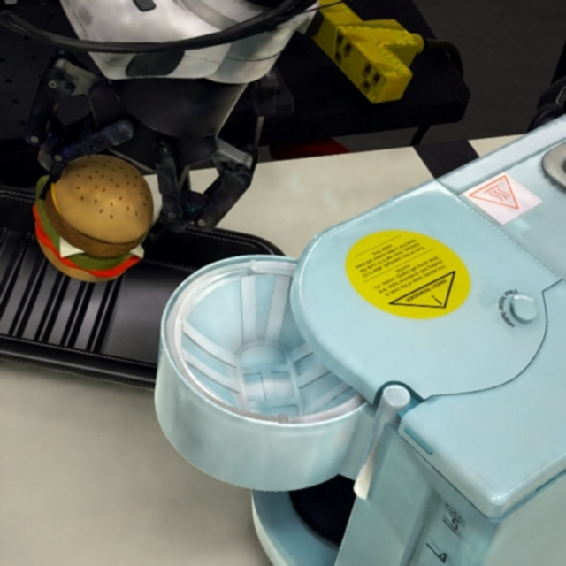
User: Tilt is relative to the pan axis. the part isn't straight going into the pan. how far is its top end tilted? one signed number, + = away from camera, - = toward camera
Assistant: -8°
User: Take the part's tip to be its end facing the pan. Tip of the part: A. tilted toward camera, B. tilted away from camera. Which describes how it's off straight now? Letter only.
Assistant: B
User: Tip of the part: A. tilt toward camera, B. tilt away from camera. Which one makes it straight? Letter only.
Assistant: A
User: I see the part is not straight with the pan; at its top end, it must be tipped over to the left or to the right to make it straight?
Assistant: It must be tipped to the left.
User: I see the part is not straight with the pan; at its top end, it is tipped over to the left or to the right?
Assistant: It is tipped to the right.
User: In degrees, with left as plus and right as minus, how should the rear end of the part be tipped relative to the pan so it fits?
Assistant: +17°
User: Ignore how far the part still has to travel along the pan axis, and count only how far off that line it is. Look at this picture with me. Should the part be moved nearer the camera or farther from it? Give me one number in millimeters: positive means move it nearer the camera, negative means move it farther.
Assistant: +18.8 mm
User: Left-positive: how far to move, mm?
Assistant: -18.0 mm
